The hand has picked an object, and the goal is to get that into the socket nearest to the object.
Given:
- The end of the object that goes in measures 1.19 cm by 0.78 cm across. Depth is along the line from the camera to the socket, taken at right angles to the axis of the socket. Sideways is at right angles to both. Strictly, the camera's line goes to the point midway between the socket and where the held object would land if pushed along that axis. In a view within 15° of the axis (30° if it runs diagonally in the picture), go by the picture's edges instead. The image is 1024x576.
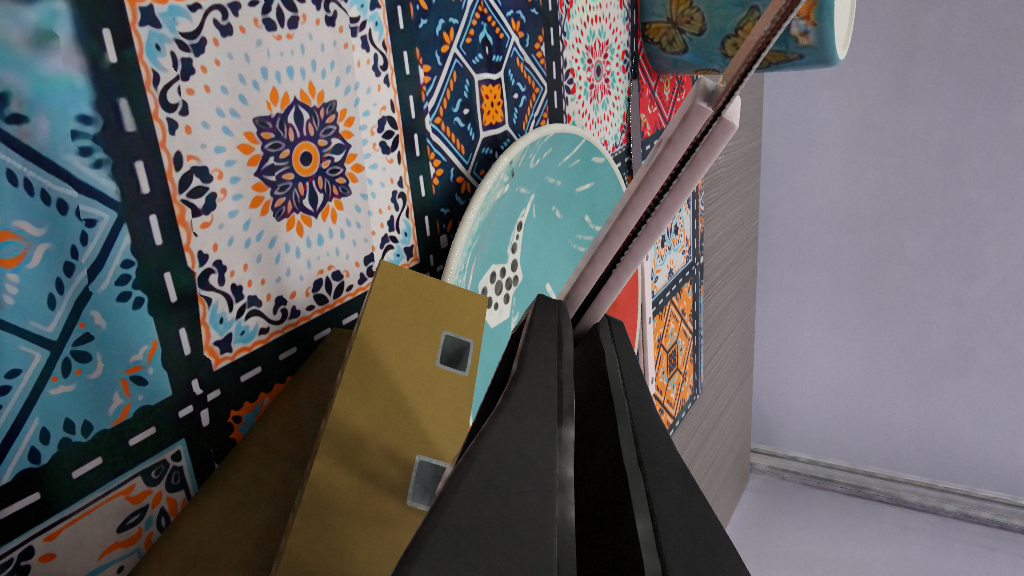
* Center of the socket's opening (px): x=430, y=484
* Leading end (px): x=453, y=490
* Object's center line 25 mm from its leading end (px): x=492, y=433
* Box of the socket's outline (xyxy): [410, 459, 449, 510]
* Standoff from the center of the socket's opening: 6 mm
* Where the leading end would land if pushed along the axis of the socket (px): x=445, y=503
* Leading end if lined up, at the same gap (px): x=438, y=471

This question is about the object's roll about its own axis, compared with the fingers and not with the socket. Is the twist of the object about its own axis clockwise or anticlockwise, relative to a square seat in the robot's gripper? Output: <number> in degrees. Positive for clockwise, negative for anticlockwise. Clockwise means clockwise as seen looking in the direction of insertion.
+14

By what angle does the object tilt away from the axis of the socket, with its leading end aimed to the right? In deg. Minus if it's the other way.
-1

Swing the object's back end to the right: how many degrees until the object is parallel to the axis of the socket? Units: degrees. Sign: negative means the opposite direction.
-1

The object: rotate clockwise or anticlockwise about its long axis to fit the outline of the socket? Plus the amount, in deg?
12 degrees anticlockwise

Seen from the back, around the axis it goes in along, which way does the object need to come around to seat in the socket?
Counterclockwise

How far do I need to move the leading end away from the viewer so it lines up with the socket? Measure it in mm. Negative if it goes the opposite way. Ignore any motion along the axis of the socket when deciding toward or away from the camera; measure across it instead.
+2

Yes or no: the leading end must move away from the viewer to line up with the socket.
Yes
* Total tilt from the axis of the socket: 1 degree
